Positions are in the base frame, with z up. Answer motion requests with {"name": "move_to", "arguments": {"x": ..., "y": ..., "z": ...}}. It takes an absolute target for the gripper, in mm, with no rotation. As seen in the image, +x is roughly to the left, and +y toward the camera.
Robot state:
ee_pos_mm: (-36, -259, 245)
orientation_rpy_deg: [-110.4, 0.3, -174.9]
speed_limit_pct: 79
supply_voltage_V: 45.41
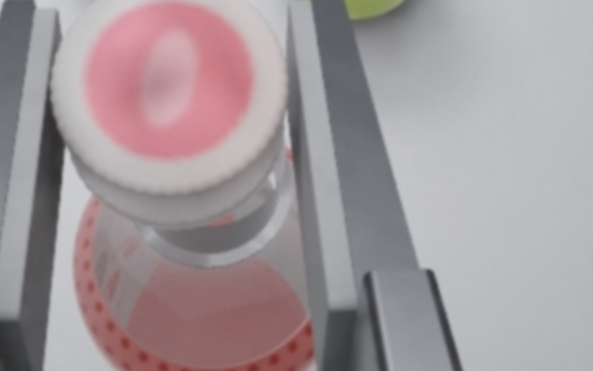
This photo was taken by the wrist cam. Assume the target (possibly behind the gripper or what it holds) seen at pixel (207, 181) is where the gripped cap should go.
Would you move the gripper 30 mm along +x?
{"name": "move_to", "arguments": {"x": -6, "y": -259, "z": 245}}

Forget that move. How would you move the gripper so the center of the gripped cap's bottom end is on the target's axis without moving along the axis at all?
{"name": "move_to", "arguments": {"x": -40, "y": -265, "z": 245}}
